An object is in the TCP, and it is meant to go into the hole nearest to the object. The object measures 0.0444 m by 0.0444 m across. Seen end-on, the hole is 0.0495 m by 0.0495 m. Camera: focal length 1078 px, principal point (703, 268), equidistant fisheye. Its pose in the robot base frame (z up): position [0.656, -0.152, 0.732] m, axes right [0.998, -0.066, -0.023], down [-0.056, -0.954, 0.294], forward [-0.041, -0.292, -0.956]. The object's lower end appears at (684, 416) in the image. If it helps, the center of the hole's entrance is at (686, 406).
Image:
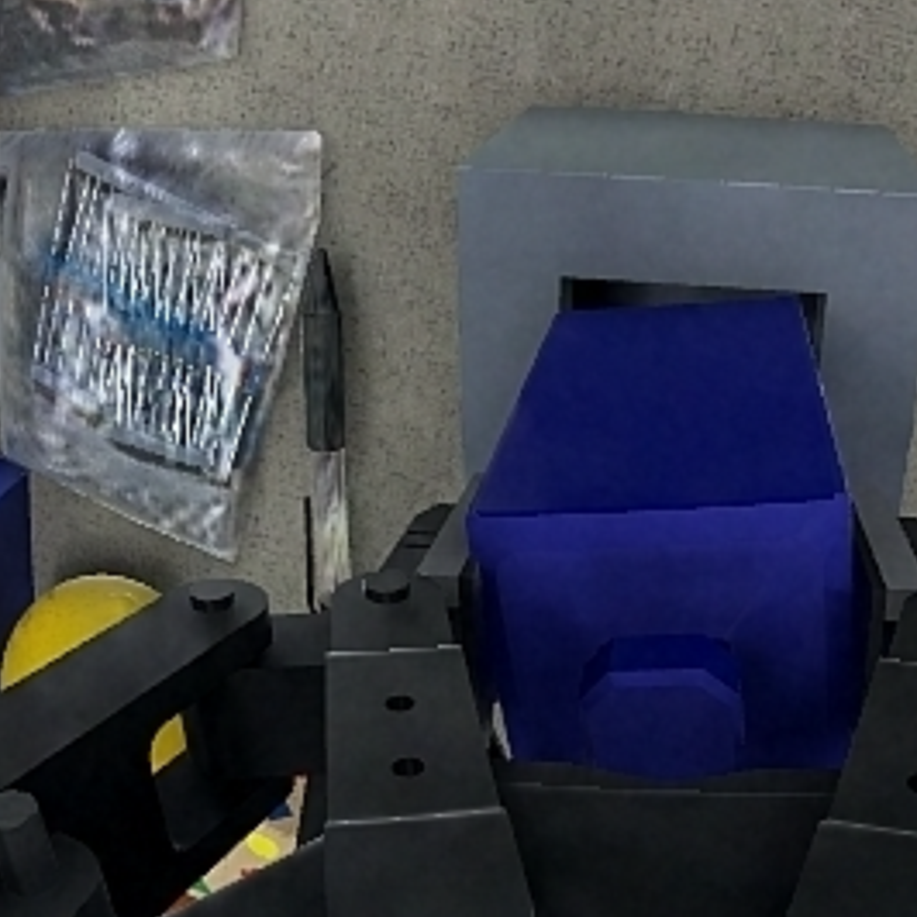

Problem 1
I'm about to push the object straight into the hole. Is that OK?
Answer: No. Turn the object 7° clockwise, as seen from its rear end. Then guide it straight in.

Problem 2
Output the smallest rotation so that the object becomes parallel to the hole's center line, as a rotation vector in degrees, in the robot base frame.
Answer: [2, -1, 0]

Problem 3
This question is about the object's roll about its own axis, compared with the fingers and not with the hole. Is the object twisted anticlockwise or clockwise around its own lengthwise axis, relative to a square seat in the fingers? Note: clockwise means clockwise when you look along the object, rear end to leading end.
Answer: anticlockwise

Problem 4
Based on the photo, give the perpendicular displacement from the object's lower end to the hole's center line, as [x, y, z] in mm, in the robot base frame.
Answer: [0.0, -0.6, 0.0]

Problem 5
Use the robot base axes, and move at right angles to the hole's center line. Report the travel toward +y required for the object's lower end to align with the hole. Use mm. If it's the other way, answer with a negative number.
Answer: -1

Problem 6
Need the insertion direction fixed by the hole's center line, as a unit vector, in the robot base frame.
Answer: [0.00, 0.00, -1.00]

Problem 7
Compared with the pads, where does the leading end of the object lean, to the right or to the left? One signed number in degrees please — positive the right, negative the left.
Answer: 1
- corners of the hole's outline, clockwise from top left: (559, 275), (828, 291), (803, 525), (557, 509)
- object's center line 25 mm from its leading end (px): (681, 476)
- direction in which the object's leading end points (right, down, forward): [0.01, -0.26, 0.96]
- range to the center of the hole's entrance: 20.6 cm
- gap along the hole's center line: 6 mm
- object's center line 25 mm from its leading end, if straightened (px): (679, 480)
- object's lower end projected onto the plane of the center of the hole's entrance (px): (686, 404)
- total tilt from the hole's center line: 2°
